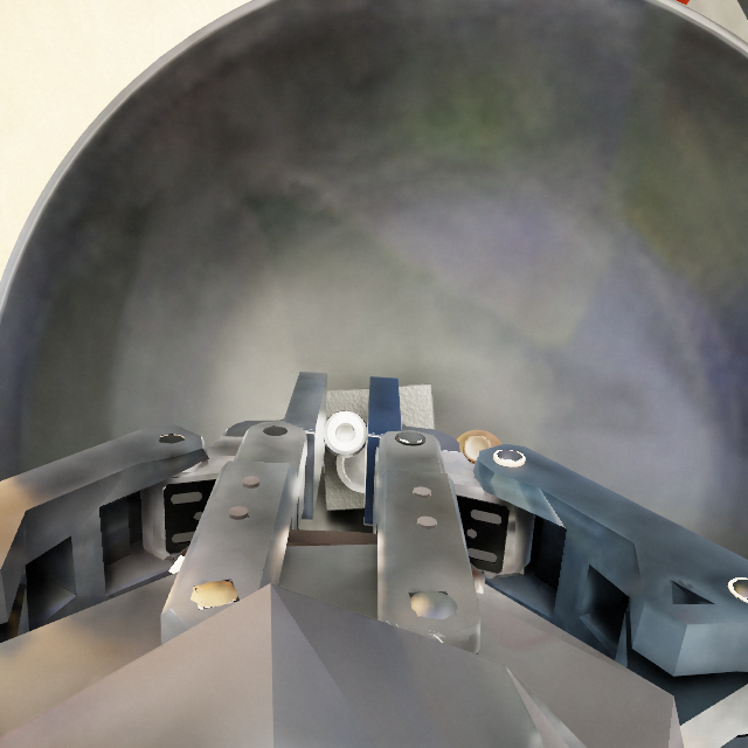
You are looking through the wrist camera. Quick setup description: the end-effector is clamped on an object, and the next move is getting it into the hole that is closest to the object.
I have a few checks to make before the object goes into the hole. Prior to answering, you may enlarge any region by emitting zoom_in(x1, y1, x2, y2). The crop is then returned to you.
zoom_in(290, 370, 450, 530)
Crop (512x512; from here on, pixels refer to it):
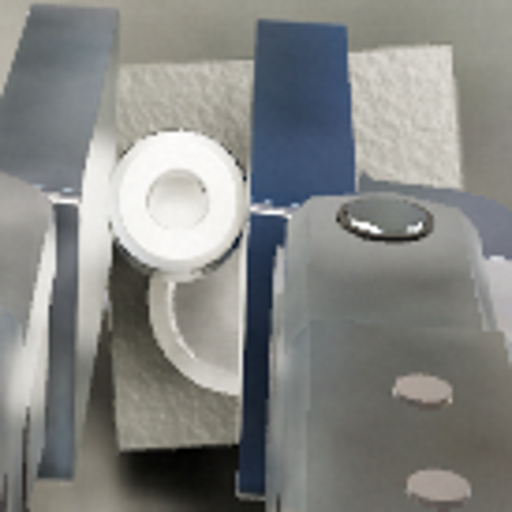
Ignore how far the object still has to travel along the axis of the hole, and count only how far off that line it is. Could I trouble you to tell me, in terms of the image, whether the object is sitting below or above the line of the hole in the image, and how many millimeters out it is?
Above, 6.5 mm
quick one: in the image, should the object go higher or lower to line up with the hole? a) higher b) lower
b
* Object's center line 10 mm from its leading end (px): (177,200)
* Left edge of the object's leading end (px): (107,211)
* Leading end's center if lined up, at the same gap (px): (237,294)
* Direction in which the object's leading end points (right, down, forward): [-0.04, 0.17, 0.99]
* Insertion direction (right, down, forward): [0.04, 0.16, 0.99]
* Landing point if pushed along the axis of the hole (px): (185,220)
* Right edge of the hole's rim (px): (318,298)
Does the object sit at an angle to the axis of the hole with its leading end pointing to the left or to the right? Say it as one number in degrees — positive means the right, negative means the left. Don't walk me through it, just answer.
-4
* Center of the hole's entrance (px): (242,298)
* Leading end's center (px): (177,211)
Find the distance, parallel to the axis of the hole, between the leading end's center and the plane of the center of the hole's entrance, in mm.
Hard to tell when looking along the axis: about 3 to 24 mm. A side view would help.
